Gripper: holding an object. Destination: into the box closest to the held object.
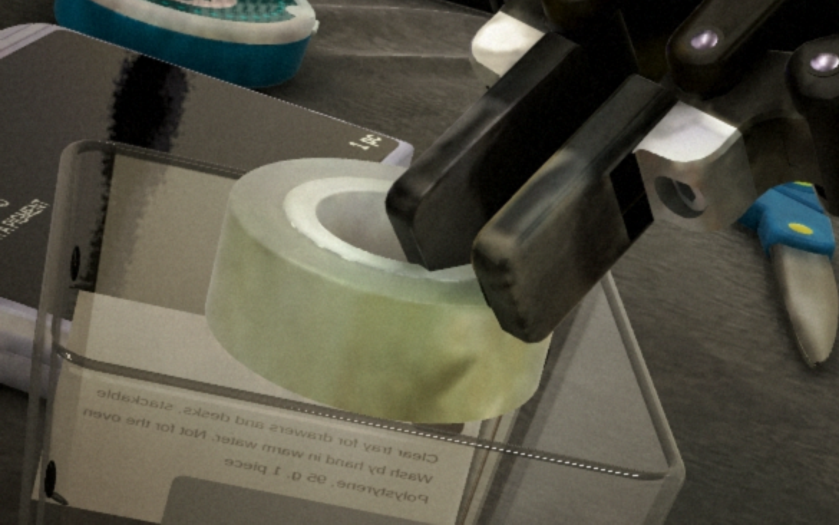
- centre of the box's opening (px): (355, 293)
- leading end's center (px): (373, 342)
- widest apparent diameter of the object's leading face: 342 px
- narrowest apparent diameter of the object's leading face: 141 px
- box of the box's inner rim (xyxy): [51, 135, 680, 478]
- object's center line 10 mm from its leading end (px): (387, 284)
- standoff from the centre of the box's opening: 2.5 mm
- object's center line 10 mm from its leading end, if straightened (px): (389, 283)
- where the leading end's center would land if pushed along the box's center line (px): (369, 356)
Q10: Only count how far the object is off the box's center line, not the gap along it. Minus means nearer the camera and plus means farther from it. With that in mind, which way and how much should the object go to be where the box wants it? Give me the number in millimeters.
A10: +25.0 mm
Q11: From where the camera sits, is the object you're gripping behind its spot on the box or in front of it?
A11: In front
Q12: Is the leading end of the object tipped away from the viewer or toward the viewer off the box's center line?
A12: away
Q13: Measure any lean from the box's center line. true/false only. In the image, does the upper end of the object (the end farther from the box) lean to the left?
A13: true
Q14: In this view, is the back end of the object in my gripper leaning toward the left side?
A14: Yes
